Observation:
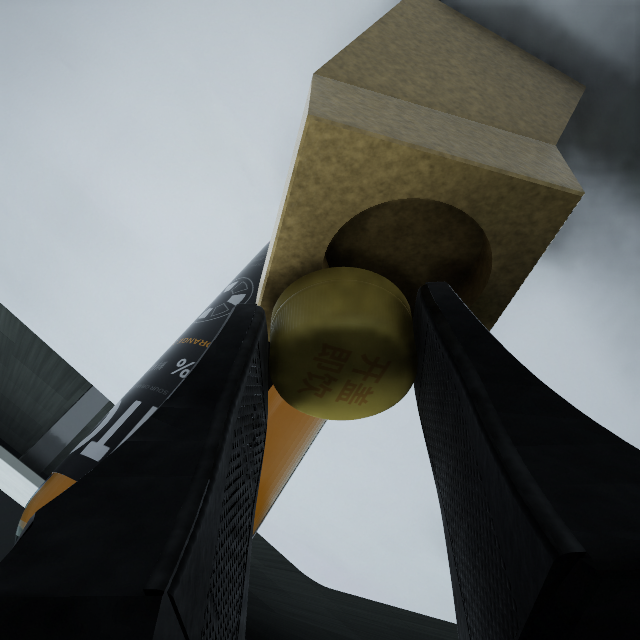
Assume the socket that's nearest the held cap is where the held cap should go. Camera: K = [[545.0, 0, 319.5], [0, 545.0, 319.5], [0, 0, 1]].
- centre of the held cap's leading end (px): (341, 322)
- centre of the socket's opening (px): (406, 272)
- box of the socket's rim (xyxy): [322, 198, 492, 332]
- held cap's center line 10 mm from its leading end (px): (342, 354)
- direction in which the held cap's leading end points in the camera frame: [0.00, -0.66, 0.75]
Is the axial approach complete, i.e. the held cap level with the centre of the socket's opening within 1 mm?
yes
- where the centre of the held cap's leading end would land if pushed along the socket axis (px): (341, 319)
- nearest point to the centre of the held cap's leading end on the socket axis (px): (406, 275)
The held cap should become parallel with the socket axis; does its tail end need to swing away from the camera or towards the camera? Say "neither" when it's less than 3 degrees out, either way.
neither
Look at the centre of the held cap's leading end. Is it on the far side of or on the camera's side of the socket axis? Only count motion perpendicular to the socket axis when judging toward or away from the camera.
far side
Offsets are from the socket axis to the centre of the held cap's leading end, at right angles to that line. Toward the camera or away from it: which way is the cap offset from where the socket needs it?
Away
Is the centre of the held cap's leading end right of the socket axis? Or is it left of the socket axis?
left
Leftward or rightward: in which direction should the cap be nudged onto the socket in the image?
Rightward
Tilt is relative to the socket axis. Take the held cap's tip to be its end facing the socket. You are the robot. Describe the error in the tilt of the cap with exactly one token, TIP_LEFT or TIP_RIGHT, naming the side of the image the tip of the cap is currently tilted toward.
TIP_LEFT
